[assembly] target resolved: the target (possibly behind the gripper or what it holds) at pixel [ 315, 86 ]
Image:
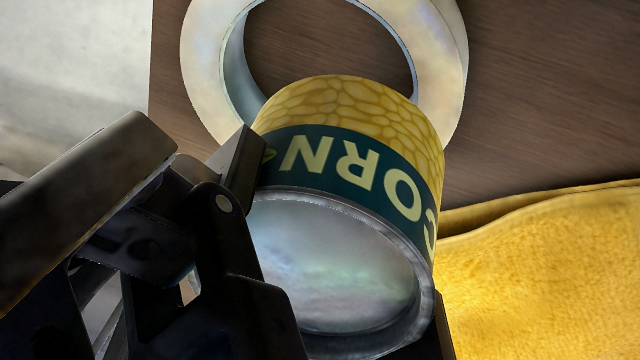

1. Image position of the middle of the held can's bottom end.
(345, 159)
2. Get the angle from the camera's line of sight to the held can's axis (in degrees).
39
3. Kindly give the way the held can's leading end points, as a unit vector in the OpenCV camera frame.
[0.22, -0.62, 0.75]
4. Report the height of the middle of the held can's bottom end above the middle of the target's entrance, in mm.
47.3
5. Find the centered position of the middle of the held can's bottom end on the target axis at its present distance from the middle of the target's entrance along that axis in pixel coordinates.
(281, 158)
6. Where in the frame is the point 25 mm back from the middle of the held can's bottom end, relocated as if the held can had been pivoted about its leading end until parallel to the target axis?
(328, 210)
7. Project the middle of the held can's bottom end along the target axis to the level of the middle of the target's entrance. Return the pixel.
(370, 85)
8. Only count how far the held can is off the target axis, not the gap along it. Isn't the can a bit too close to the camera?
Yes
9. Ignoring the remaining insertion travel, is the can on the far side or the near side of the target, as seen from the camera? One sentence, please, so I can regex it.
It is on the near side.
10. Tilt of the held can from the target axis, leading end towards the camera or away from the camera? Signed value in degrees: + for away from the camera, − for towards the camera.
0
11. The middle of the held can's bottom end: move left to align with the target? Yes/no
yes
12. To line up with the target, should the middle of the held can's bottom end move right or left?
left
